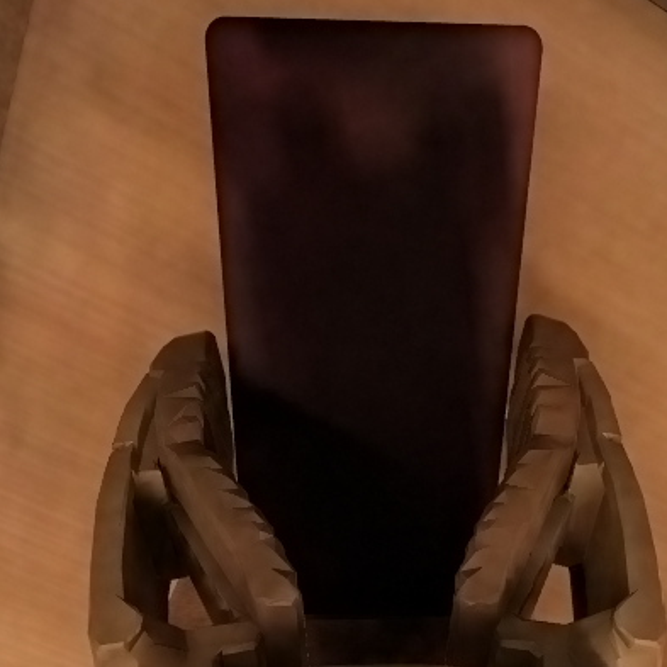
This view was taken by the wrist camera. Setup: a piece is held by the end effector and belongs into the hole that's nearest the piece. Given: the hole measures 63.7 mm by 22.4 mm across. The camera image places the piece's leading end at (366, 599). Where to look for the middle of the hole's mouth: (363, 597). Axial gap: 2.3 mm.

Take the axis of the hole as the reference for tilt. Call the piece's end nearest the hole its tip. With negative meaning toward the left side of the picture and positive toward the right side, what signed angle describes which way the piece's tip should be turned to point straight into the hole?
+3°
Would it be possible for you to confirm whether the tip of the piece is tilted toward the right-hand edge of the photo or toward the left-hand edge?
It is tilted toward the left-hand edge.
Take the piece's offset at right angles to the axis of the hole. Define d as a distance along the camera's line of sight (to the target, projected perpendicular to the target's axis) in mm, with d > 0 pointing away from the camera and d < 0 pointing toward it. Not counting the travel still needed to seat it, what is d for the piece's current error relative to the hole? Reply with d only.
-4.9
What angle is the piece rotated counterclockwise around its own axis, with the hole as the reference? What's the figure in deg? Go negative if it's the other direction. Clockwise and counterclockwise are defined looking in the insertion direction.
+1
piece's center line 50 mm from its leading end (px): (369, 421)
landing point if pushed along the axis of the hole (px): (366, 606)
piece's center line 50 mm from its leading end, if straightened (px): (357, 421)
